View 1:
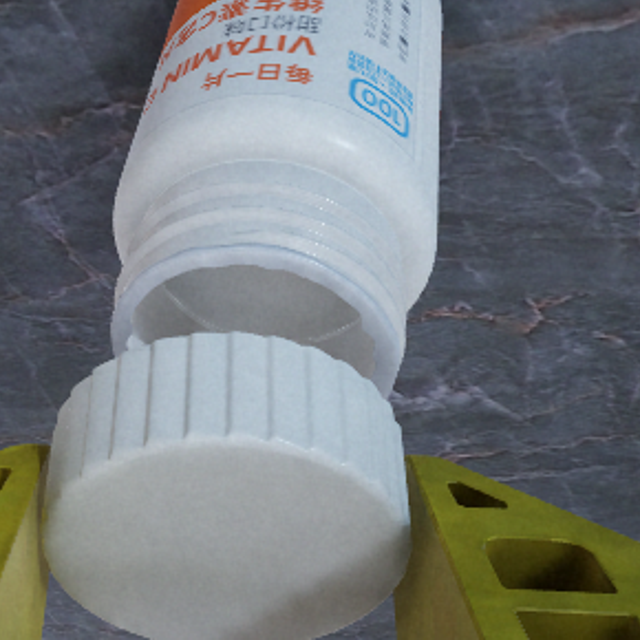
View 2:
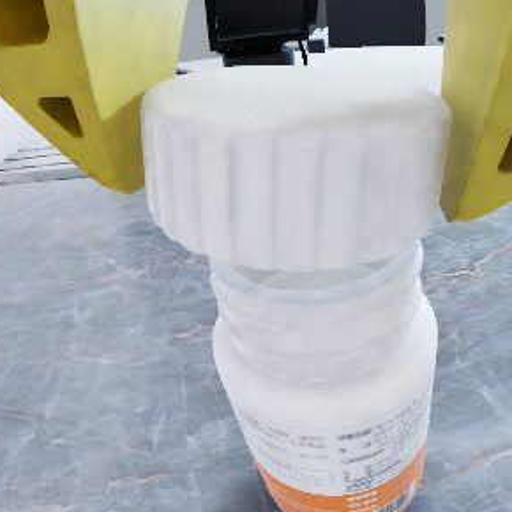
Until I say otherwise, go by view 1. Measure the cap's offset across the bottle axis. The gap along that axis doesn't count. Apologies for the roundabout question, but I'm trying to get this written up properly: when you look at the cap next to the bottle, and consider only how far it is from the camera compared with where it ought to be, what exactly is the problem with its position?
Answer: It's too far from the camera
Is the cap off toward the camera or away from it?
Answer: away
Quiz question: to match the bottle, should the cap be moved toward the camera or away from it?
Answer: Toward it
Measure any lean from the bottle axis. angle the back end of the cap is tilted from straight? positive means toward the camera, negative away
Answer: +2°
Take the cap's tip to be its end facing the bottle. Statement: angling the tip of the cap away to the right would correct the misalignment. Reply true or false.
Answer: true
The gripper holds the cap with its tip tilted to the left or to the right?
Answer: The tip is tilted to the left.
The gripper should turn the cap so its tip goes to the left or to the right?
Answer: So the tip goes to the right.
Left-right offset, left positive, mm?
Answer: 1.0 mm
